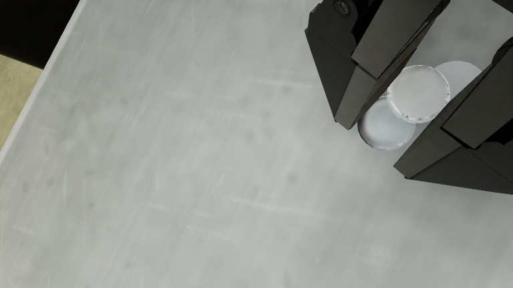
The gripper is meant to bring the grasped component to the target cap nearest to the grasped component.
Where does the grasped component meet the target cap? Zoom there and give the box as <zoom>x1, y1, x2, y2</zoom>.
<zoom>283, 0, 513, 230</zoom>
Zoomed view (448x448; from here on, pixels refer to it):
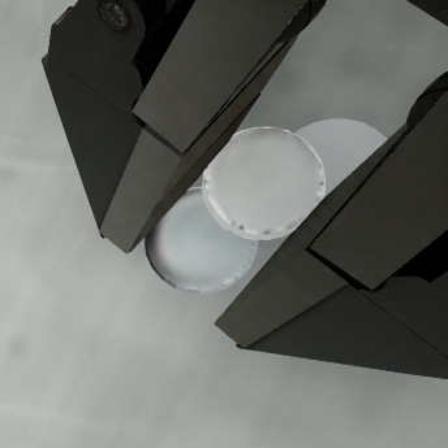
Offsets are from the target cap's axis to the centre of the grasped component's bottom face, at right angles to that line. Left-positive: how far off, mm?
-10.2 mm
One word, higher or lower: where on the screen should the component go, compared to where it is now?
lower
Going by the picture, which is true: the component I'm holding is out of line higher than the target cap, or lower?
higher
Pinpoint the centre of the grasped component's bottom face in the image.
(261, 184)
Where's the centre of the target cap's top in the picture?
(200, 238)
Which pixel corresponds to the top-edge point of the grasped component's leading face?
(258, 130)
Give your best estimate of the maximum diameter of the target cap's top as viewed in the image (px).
115
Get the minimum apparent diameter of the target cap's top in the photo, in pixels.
107
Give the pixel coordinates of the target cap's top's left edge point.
(143, 241)
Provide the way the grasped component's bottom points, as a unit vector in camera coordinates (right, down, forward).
[0.24, 0.14, 0.96]
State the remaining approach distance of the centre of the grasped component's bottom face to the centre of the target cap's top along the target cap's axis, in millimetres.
Unclear when looking along the axis: roughly 0 to 13 mm. A look from the side would help.
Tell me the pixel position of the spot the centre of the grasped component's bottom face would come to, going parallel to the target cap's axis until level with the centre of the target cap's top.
(259, 189)
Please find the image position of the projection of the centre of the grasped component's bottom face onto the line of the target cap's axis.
(200, 235)
